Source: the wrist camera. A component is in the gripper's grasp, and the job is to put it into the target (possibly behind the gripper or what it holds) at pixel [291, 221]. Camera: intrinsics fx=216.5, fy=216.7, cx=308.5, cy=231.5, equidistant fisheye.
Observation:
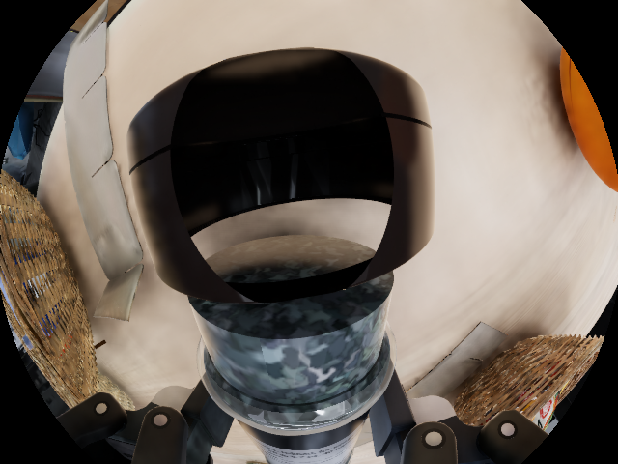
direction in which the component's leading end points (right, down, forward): [-0.03, -0.96, -0.29]
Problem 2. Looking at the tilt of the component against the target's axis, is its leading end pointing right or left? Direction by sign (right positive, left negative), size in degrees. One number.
6
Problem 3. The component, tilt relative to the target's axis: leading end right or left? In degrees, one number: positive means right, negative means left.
6
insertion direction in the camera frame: [-0.13, -0.94, -0.31]
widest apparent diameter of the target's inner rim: 234 px
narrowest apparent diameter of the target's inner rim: 75 px
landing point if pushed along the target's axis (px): (281, 222)
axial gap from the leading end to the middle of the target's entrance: 9 mm
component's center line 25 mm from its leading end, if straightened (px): (305, 348)
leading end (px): (288, 266)
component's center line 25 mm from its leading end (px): (296, 350)
